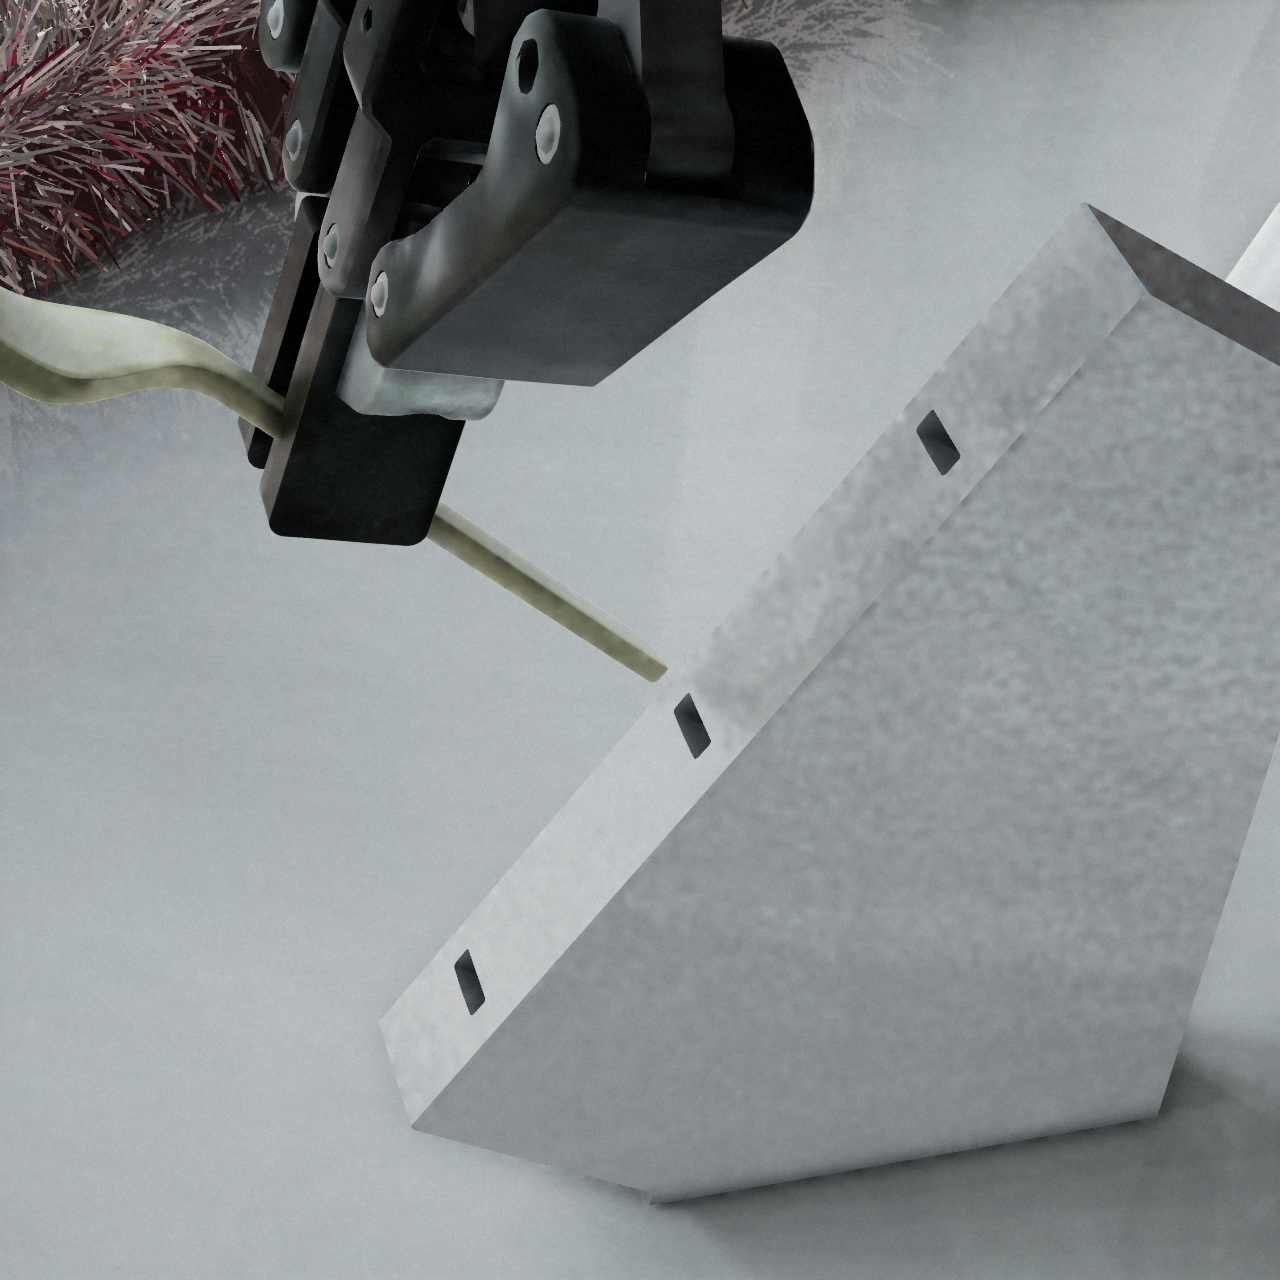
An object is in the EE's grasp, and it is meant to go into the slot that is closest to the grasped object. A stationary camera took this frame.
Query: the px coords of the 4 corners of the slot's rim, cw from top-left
[688, 691], [711, 742], [694, 761], [672, 710]

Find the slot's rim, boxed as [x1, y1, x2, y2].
[672, 691, 711, 761]

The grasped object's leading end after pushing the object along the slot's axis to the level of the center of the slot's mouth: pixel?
[700, 681]

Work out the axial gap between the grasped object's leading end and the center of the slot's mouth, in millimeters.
9.8

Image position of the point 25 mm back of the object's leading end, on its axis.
[531, 583]

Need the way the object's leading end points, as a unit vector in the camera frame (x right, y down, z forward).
[0.64, 0.42, 0.64]

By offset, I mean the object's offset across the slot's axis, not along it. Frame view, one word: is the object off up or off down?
up

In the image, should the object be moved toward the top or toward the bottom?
Bottom

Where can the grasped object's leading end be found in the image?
[648, 661]

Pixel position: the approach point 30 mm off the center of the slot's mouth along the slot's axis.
[527, 663]

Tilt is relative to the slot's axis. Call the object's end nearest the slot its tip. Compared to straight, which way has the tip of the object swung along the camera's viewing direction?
Away from the camera

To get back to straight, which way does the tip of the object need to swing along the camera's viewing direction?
Toward the camera

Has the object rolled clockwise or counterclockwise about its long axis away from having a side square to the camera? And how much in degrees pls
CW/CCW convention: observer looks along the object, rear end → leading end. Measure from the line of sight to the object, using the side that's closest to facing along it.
12 deg clockwise

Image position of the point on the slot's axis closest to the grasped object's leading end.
[639, 706]

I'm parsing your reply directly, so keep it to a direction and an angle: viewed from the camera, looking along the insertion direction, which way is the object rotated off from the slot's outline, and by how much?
counterclockwise 11°

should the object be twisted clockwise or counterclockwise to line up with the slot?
clockwise

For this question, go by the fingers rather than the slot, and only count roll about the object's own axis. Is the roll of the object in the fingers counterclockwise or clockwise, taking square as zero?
counterclockwise

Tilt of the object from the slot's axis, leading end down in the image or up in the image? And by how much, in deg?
9 deg down

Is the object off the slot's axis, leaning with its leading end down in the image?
yes

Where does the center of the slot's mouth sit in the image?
[691, 726]

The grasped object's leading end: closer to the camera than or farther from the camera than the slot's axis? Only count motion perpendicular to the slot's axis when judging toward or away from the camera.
farther

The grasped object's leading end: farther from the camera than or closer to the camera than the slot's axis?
farther
